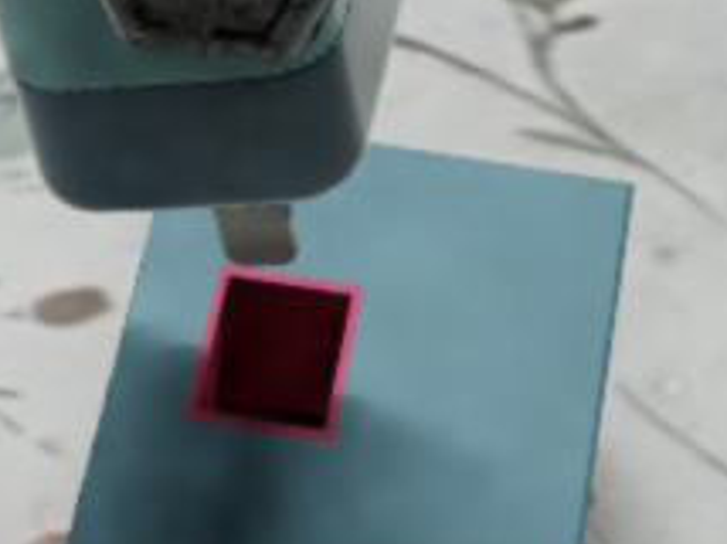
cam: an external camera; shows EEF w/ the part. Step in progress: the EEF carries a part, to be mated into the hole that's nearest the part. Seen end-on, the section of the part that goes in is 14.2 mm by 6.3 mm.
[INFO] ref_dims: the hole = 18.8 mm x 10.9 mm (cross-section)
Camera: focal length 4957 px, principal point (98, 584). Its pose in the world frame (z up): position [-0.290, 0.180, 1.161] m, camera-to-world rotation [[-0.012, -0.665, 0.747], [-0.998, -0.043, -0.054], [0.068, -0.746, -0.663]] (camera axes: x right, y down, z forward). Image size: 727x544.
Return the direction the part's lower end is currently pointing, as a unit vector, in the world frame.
[-0.01, -0.28, -0.96]

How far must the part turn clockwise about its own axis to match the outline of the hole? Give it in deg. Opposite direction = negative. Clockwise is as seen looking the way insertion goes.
-1

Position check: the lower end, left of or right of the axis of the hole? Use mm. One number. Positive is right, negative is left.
-1

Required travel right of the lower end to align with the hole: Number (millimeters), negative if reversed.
1

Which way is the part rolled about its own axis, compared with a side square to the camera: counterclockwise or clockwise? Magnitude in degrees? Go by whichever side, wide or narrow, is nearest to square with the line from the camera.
clockwise, 18°

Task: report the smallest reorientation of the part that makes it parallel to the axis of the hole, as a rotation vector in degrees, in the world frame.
[16, 0, 0]

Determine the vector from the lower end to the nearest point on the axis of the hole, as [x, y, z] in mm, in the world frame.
[-0.4, -1.1, 0.0]

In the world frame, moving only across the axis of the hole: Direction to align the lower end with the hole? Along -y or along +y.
-y

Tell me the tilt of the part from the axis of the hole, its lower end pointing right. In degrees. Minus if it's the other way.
16

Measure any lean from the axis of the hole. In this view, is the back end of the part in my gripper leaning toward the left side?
Yes
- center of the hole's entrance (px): (275, 351)
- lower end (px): (278, 214)
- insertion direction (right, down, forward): [-0.07, 0.75, 0.66]
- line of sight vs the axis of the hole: 51°
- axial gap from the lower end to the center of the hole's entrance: 14 mm
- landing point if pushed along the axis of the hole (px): (262, 347)
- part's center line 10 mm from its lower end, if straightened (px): (289, 118)
